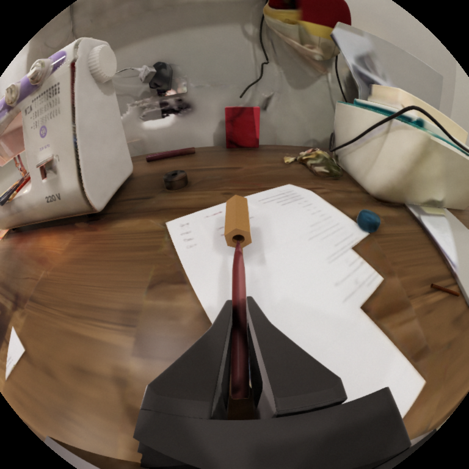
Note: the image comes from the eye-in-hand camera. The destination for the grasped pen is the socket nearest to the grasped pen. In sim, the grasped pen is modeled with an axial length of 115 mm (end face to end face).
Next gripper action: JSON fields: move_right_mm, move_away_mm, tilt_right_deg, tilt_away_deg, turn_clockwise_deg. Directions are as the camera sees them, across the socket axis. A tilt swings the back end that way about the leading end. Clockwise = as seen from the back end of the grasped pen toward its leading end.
{"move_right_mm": 0.2, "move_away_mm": 0.3, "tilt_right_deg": 0, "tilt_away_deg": 0, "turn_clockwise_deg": 0}
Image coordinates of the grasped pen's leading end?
(238, 240)
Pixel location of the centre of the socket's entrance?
(238, 239)
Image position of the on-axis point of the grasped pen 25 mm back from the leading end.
(238, 264)
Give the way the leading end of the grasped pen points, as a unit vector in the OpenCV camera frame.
[0.00, -0.67, 0.74]
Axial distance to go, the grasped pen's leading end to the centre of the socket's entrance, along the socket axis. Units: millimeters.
2 mm
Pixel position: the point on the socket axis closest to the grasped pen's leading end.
(238, 241)
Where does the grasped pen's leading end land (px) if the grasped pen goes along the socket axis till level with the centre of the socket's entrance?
(238, 238)
